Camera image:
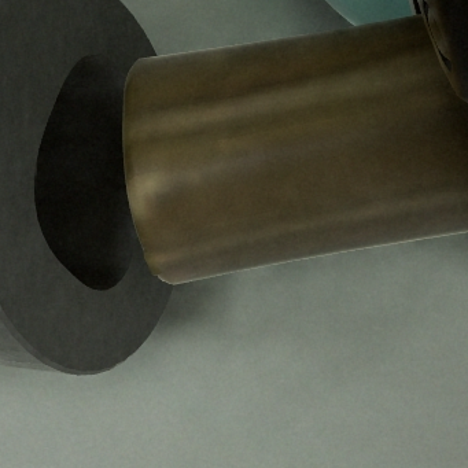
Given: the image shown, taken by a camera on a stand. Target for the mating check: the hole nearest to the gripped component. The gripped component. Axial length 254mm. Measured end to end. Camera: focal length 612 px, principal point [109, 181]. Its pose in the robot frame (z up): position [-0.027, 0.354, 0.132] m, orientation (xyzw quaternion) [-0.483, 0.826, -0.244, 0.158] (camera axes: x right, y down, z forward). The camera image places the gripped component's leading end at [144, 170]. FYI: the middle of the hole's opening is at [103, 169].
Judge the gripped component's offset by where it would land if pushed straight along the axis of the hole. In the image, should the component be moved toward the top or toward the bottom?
Top
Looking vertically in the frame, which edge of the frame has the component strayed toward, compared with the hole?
The bottom edge
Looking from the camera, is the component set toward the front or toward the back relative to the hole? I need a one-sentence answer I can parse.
It is set toward the back.
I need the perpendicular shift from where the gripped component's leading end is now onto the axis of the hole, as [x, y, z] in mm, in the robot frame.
[0.2, 0.9, 1.5]
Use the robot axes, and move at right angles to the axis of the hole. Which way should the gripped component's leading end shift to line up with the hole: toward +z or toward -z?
+z
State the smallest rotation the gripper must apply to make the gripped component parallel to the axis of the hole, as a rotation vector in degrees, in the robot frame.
[-12, 2, -13]
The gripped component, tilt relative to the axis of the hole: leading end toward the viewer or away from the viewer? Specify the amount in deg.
Toward, 17.6°
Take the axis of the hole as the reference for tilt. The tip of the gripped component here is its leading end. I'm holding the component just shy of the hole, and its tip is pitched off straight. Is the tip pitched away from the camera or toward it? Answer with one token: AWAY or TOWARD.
TOWARD
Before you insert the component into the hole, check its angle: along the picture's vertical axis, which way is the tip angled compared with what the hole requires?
Down
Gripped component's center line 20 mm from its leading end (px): [280, 146]
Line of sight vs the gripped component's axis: 78.9°
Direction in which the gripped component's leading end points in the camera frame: [-0.95, 0.17, 0.25]
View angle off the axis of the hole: 57.6°
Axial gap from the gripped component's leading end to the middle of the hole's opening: 6 mm
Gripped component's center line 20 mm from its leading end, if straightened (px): [275, 158]
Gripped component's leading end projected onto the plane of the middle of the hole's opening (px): [109, 174]
